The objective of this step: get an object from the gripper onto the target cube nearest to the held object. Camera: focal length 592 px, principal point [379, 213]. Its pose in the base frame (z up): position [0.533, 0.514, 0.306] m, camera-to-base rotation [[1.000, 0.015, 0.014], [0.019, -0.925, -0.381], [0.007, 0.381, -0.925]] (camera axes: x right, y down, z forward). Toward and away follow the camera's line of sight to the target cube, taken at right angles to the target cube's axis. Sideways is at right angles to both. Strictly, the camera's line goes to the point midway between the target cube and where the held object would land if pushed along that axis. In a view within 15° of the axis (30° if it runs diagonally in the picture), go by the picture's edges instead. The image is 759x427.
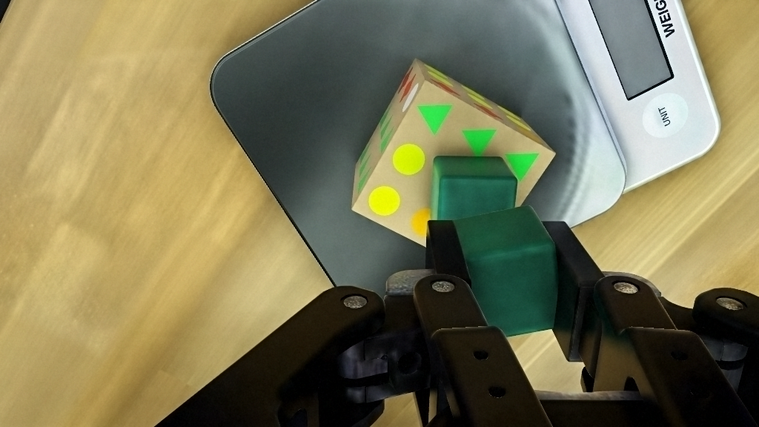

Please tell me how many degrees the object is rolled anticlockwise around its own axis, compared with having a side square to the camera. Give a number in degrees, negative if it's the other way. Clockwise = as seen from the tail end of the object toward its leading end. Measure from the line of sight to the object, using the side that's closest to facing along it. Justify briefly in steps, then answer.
Across its leading end, its midline runs from [449, 259] to [536, 242]
Square to the camera, that would run from [451, 265] to [535, 235]
So it's rolled about 10° clockwise
Final answer: -10
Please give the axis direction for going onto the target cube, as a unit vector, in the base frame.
[0.00, 0.00, -1.00]
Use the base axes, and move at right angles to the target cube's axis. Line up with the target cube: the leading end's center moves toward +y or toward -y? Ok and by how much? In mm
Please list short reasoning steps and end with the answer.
Move to the right ≈ -0.2 mm, along [0.90, 0.43, 0.00]
Move further from the camera ≈ -0.5 mm, along [0.43, -0.90, 0.00]
y: -0.2 × 0.43 + -0.5 × -0.9 = 0.4 mm
Final answer: 0.4 mm +y
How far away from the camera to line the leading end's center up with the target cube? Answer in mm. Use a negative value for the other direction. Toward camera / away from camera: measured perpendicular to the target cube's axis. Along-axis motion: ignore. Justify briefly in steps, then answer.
Leading end at [492, 250], target cube at [476, 214]
Gap along the axis ≈ 26.8 mm
Pushed straight on, it lands at [477, 215]
Its miss has a component of 1.4 px further from the camera
Scale that way ≈ 2.75 px/mm
Offset = 1.4 / 2.75 = 0.5 mm
Final answer: -0.5
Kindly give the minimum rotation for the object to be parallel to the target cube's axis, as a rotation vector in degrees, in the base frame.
[0, 1, 0]
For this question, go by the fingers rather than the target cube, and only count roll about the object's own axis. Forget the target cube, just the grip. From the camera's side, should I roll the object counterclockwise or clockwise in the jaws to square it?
clockwise
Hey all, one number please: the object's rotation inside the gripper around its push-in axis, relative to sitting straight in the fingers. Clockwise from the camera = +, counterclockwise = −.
-13°
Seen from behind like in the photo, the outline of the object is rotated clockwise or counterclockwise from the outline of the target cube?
counterclockwise
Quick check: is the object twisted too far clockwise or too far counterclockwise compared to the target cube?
counterclockwise
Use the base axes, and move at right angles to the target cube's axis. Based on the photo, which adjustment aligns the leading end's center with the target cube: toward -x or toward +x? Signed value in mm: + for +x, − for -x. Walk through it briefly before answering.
Move to the right ≈ -0.2 mm, along [0.90, 0.43, 0.00]
Move further from the camera ≈ -0.5 mm, along [0.43, -0.90, 0.00]
x: -0.2 × 0.9 + -0.5 × 0.43 = -0.4 mm
Final answer: -0.4
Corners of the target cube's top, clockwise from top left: [440, 177], [518, 178], [510, 249], [436, 248]
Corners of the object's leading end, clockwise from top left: [441, 220], [531, 201], [542, 280], [456, 296]
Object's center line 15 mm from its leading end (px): [502, 275]
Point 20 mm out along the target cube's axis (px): [487, 239]
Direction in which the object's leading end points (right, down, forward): [0.01, -0.39, 0.92]
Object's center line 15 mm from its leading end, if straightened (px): [503, 275]
